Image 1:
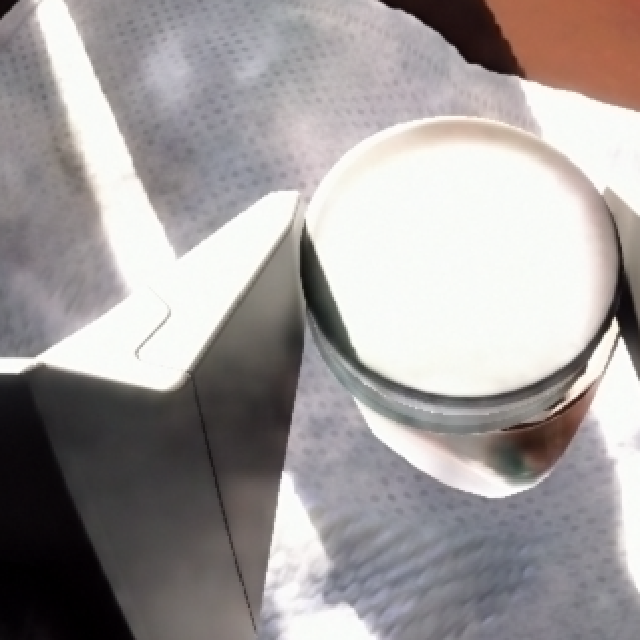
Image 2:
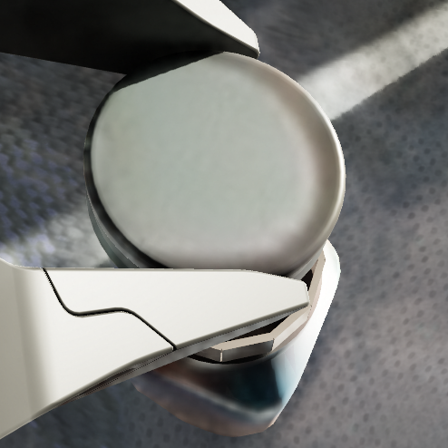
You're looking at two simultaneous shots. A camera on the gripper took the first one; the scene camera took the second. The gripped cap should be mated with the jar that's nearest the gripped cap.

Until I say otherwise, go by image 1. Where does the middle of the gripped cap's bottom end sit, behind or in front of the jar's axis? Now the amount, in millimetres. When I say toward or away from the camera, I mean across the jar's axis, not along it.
in front, 3.4 mm
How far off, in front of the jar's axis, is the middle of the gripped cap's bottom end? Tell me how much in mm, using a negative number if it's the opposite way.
3.4
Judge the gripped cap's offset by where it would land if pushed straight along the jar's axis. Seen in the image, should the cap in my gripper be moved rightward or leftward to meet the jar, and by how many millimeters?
Rightward, 7.3 mm
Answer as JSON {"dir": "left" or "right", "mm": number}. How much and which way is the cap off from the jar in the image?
{"dir": "left", "mm": 7.3}
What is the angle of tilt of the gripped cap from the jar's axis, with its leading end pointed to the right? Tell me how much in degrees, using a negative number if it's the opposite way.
0
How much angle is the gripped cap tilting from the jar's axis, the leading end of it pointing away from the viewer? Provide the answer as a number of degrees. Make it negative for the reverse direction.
-5
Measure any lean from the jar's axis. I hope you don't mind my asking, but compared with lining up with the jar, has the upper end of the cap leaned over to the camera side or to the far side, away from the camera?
Far side
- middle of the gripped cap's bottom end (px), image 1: (456, 289)
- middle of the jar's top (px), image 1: (505, 299)
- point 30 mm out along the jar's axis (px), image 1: (534, 213)
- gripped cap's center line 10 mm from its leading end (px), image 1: (462, 256)
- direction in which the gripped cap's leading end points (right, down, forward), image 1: [-0.01, 0.47, 0.88]
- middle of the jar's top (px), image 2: (226, 253)
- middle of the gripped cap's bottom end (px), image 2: (214, 195)
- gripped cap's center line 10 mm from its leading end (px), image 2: (219, 170)
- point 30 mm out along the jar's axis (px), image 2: (228, 181)
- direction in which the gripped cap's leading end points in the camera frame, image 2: [-0.27, 0.25, 0.93]
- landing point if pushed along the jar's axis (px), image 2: (214, 214)
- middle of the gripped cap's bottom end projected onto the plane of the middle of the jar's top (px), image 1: (453, 308)
